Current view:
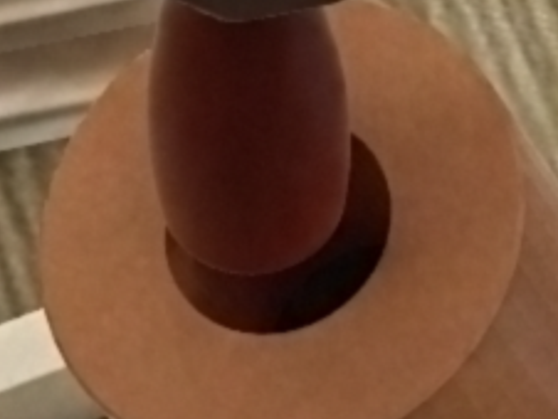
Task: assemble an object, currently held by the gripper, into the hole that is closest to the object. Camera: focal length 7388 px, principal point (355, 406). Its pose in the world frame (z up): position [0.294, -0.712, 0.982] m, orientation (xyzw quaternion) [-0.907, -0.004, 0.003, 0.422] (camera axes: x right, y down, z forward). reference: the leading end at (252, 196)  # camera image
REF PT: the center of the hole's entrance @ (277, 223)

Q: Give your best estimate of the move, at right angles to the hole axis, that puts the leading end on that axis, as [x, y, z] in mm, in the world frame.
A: [0.3, -0.1, 0.1]
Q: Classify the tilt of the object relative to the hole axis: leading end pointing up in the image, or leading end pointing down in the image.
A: Down
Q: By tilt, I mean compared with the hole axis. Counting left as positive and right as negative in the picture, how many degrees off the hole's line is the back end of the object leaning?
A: -16°
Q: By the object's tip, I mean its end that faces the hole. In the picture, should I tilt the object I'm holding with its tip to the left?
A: No
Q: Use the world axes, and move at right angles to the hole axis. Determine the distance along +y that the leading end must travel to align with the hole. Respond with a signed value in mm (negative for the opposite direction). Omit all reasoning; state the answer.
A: -0.1
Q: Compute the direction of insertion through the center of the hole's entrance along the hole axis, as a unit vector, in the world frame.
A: [0.28, 0.45, -0.84]
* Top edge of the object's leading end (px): (253, 115)
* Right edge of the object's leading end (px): (346, 198)
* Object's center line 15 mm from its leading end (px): (248, 117)
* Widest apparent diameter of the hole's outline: 237 px
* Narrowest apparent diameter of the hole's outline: 207 px
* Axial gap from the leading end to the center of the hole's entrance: 6.8 mm
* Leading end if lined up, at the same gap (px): (256, 196)
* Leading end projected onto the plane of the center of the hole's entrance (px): (273, 223)
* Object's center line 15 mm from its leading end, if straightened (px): (203, 135)
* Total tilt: 17°
